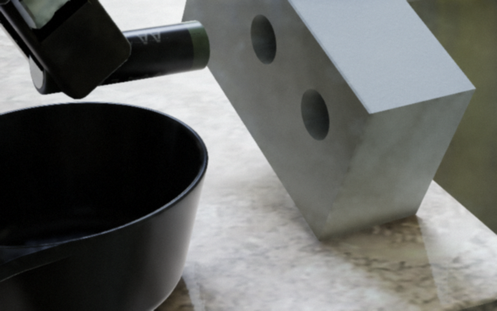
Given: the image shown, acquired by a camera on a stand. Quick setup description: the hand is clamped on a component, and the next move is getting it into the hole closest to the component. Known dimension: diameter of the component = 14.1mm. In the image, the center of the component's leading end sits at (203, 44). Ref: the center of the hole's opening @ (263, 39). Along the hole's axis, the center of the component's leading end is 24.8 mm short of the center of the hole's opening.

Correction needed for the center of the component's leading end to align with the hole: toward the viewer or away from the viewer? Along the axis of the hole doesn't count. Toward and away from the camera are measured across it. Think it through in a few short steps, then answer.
Leading end at (203, 44), hole at (263, 39)
Gap along the axis ≈ 24.8 mm
Pushed straight in, it lands at (277, 29)
Its miss has a component of 15.5 px toward the viewer
Scale that way ≈ 1.62 px/mm
Offset = 15.5 / 1.62 = 9.6 mm
=> away
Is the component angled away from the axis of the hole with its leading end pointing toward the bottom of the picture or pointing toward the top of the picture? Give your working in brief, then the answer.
Leading end at (203, 44)
50 mm back along its center line: (37, 69)
If it were straight, that would be at (39, 76)
The difference has a component of 7.4 px toward the top of the picture
At about 3.73 px/mm, that's 7.4 / 3.73 = 2.0 mm
Its back end leans asin(2.0 / 50) = 2° that way, so its leading end points toward the bottom of the picture
=> down
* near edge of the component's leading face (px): (213, 42)
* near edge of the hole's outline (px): (275, 37)
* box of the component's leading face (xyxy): [192, 20, 214, 68]
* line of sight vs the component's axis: 64°
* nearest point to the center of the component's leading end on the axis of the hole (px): (190, 53)
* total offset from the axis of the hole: 9.8 mm
